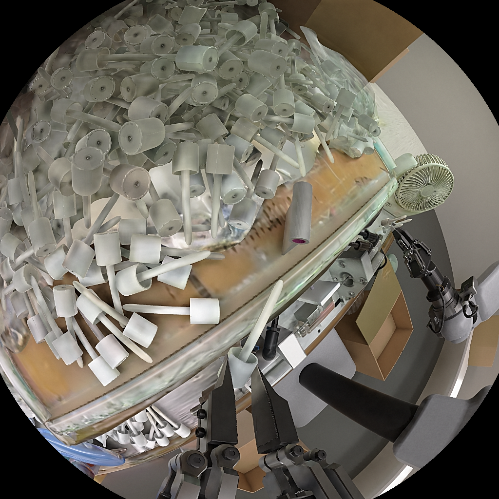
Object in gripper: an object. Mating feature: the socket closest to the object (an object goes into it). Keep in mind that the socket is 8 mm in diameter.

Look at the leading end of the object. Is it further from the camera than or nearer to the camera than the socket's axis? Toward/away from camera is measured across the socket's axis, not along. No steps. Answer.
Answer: Nearer
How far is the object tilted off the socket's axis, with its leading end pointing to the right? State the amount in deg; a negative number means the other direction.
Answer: +16.6
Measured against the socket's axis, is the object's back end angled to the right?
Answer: No
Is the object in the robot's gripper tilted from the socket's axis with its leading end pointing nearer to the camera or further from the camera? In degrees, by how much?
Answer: Nearer, 4.8 deg
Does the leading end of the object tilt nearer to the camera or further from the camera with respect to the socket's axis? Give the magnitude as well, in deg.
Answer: Nearer, 4.8 deg
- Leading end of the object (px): (281, 279)
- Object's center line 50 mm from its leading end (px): (246, 351)
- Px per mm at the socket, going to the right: 1.5
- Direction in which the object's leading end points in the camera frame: [0.42, -0.91, 0.08]
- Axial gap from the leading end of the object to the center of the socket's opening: 27.9 mm
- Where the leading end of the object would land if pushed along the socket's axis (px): (287, 234)
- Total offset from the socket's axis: 13.2 mm
